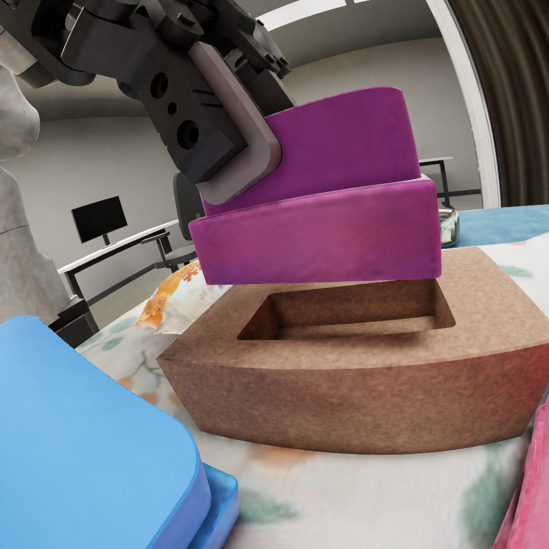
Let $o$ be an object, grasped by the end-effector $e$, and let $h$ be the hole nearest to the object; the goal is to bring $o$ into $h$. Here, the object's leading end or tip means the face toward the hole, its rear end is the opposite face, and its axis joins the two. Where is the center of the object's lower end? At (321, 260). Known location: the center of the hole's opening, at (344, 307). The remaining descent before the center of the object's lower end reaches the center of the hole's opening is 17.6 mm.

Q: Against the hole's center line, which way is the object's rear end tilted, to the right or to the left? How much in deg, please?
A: 1 degree right
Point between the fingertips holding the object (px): (267, 157)
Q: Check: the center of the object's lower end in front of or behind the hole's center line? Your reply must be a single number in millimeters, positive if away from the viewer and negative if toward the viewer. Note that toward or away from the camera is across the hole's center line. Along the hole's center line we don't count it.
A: -3
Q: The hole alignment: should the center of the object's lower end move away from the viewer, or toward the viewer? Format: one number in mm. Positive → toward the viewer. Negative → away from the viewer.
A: -3
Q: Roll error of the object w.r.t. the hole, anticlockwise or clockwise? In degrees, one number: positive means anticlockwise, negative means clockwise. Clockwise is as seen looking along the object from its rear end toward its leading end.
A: -8
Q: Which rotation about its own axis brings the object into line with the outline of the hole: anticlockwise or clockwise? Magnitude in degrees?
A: 8 degrees anticlockwise
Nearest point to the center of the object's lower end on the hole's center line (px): (334, 254)
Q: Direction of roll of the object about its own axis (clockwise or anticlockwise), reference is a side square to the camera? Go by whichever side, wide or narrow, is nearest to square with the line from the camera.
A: Clockwise
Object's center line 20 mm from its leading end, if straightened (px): (305, 189)
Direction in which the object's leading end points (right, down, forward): [0.23, 0.92, 0.32]
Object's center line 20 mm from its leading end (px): (307, 189)
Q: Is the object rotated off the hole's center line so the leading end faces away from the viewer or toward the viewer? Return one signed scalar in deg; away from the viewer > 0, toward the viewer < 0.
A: -1
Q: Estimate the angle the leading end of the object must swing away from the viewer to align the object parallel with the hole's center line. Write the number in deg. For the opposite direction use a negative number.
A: 1
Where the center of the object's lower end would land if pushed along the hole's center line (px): (332, 313)
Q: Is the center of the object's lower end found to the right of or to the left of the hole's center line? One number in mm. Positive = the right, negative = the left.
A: -4
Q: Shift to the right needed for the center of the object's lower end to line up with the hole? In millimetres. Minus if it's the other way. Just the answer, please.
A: 4
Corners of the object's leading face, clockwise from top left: (204, 285), (257, 251), (432, 236), (442, 278)
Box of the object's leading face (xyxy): [204, 236, 442, 285]
